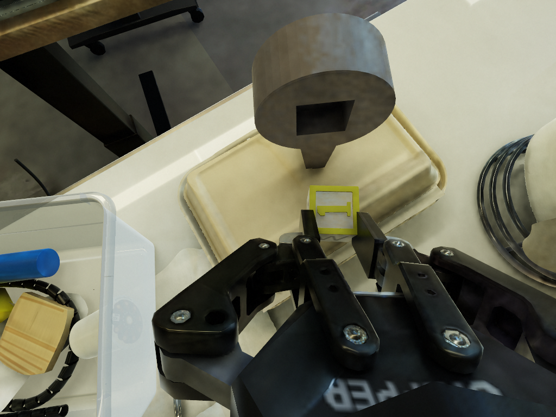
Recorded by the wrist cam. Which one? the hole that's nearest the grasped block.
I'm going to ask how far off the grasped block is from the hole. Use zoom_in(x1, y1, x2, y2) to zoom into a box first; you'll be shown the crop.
zoom_in(220, 60, 420, 260)
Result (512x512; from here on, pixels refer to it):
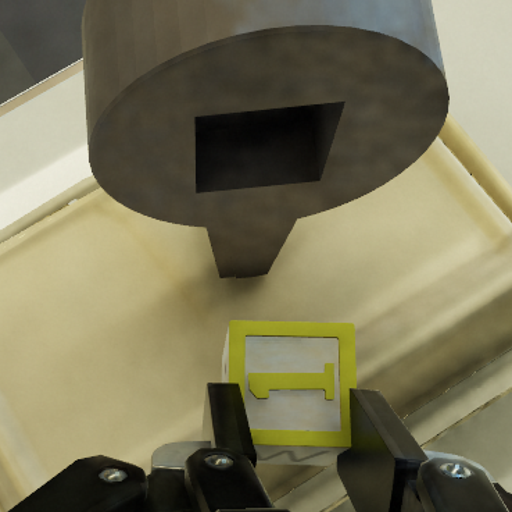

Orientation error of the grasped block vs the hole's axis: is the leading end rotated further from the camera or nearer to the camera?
further

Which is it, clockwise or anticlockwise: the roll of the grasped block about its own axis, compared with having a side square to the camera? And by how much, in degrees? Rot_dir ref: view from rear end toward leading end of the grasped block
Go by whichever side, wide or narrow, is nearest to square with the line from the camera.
8° clockwise

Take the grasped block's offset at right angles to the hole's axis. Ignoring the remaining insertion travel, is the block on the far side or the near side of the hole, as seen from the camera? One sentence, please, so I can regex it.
It is on the far side.

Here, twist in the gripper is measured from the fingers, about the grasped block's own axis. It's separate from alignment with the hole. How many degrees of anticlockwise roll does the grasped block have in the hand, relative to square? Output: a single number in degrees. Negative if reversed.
+3

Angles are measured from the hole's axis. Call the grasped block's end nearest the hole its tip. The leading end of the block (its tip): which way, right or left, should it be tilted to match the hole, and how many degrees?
Left, 6°

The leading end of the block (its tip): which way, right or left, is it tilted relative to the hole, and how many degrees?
Right, 6°

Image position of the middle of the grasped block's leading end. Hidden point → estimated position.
[282, 341]

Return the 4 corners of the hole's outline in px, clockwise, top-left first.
[194, 116], [345, 101], [320, 181], [195, 193]

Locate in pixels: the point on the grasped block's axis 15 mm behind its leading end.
[283, 399]

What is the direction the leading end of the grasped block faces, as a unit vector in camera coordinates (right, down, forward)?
[0.04, -0.97, 0.25]

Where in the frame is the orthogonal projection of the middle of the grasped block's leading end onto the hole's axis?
[282, 310]

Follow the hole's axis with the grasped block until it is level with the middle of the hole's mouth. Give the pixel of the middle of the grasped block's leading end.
[266, 200]
